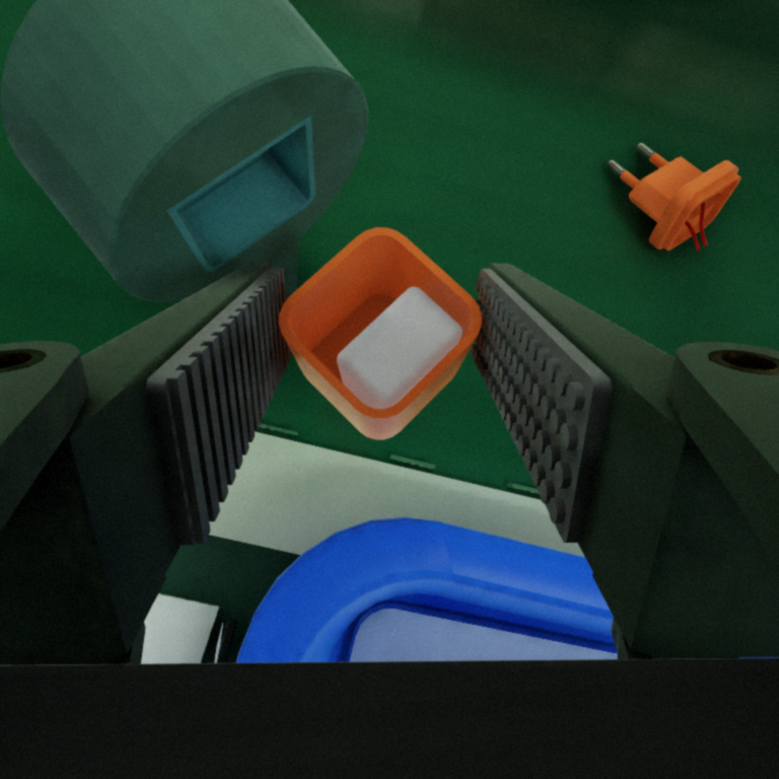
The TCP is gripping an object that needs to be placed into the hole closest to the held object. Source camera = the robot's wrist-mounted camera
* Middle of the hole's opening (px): [253, 204]
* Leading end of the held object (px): [331, 297]
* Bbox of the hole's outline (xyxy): [175, 123, 310, 269]
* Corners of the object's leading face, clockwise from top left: [274, 309], [372, 222], [373, 287], [298, 356]
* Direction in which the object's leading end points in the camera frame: [-0.71, -0.69, 0.15]
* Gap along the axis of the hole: 31 mm
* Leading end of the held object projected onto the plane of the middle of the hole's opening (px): [250, 198]
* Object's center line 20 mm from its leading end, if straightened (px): [385, 362]

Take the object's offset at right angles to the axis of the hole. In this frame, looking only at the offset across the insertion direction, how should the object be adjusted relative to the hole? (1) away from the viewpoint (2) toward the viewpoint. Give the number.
1

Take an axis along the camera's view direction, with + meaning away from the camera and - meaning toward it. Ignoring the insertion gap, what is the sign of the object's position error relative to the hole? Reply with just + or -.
-

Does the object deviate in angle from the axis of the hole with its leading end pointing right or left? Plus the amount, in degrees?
7° left

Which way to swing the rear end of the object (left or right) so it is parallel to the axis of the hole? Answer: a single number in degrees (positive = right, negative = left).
-7

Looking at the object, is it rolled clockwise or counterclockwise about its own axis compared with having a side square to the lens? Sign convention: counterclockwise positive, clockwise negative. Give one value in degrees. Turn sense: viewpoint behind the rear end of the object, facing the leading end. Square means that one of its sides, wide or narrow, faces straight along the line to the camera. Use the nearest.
-14

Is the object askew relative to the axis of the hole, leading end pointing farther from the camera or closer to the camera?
Farther

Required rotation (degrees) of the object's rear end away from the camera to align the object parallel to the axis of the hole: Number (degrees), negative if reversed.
+6
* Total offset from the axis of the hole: 3 mm
